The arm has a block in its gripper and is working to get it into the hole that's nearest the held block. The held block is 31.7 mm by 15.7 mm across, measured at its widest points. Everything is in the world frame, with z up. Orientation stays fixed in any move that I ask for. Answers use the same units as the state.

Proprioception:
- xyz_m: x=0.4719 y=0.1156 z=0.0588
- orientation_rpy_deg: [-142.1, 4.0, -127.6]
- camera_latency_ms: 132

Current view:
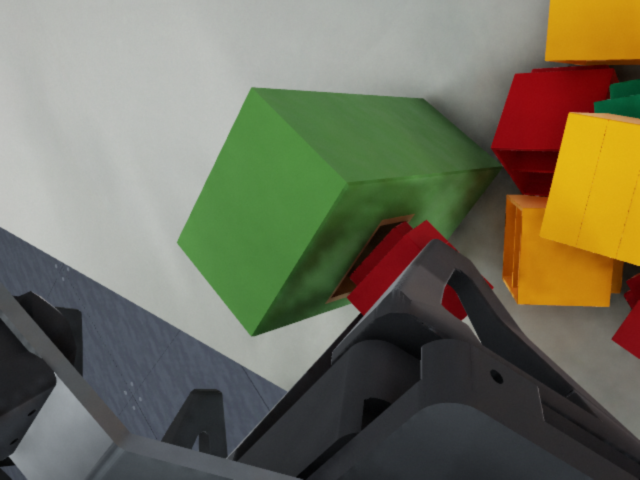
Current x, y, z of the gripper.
x=0.4719 y=0.1156 z=0.0588
